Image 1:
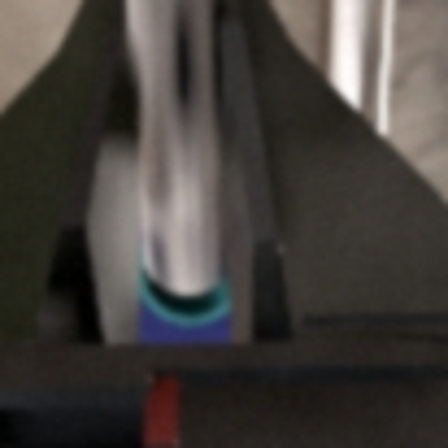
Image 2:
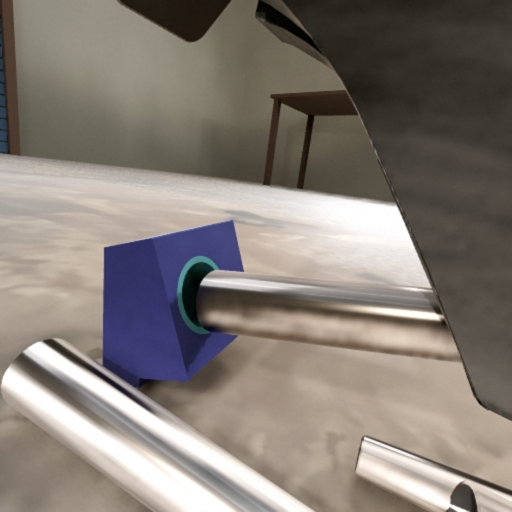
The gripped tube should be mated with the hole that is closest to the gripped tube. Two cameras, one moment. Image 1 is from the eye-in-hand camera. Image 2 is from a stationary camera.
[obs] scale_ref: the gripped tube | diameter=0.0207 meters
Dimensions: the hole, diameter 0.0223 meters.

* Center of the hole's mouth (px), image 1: (191, 268)
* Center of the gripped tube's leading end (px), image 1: (188, 252)
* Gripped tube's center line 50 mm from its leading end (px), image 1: (183, 143)
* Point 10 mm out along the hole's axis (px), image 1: (187, 256)
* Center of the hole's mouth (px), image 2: (204, 294)
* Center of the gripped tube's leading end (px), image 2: (215, 300)
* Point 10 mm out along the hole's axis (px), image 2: (228, 292)
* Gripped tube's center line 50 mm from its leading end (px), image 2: (368, 316)
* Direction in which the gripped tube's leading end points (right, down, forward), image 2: [-0.86, -0.01, 0.51]
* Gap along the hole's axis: 0.40 cm
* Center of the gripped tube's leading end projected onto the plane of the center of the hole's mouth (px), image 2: (206, 301)
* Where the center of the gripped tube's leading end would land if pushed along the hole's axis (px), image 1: (189, 257)
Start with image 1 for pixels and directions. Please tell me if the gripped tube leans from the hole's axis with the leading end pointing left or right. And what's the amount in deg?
Left, 6 degrees
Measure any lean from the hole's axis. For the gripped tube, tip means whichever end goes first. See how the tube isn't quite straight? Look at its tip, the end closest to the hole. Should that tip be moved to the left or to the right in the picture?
Right
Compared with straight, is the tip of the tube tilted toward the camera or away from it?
The tip is tilted 6° toward the camera.
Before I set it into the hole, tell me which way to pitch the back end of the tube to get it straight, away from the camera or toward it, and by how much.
Toward the camera by 6°
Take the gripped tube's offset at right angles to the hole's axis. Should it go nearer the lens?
Yes
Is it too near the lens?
No
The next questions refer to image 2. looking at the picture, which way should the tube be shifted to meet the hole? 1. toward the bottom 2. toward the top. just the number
2
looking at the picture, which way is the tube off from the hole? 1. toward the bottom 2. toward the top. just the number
1
